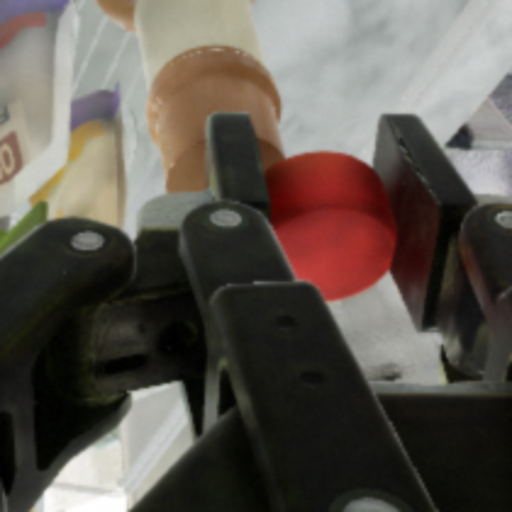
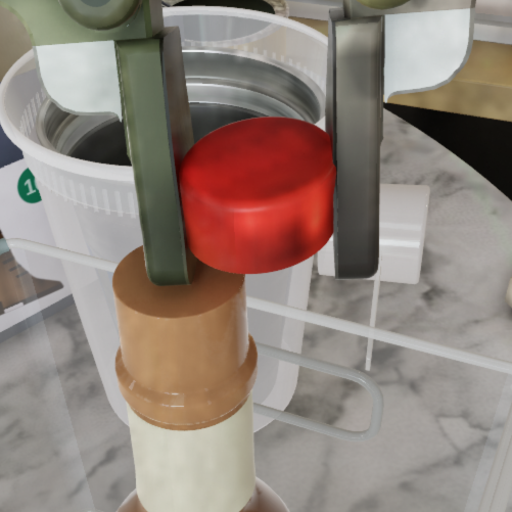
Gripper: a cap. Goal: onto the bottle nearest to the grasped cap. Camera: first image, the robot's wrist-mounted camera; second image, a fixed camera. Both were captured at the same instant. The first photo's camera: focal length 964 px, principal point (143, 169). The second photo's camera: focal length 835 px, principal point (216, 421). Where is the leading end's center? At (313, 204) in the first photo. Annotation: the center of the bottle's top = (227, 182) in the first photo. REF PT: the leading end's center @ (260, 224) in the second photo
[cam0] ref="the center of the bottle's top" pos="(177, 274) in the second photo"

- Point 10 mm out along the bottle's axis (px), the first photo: (234, 221)
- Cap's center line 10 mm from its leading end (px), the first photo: (320, 246)
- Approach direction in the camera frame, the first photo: [-0.06, -0.67, 0.74]
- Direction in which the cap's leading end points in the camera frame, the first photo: [0.01, -0.68, 0.73]
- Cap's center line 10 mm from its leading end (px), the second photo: (255, 169)
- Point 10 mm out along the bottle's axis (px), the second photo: (172, 223)
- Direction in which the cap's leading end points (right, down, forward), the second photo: [0.12, 0.66, 0.74]
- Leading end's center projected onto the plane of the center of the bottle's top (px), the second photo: (261, 267)
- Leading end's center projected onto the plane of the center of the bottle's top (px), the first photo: (304, 172)
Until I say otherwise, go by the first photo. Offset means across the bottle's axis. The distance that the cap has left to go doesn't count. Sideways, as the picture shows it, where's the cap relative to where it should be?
Too far right
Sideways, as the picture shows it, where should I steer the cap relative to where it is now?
Further left
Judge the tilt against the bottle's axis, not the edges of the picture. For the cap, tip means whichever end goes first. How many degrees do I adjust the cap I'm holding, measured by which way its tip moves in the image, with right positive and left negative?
-4°
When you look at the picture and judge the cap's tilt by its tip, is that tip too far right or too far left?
The tip is too far right.
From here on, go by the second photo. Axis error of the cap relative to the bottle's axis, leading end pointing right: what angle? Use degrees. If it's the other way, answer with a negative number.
4
